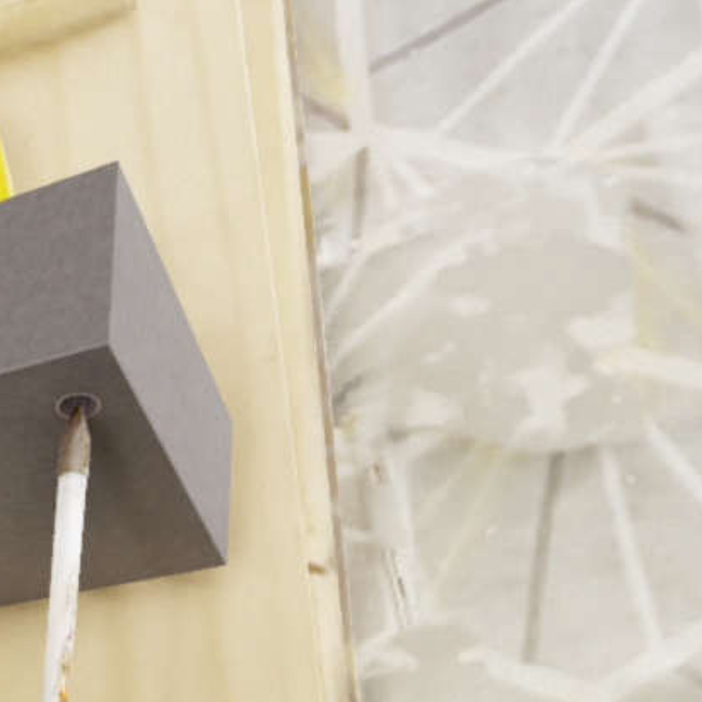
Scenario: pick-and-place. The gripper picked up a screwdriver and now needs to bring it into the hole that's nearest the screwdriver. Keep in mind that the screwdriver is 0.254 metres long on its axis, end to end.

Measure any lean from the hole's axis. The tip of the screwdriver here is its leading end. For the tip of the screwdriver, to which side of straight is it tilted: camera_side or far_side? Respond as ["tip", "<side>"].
["tip", "camera_side"]
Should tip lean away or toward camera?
away
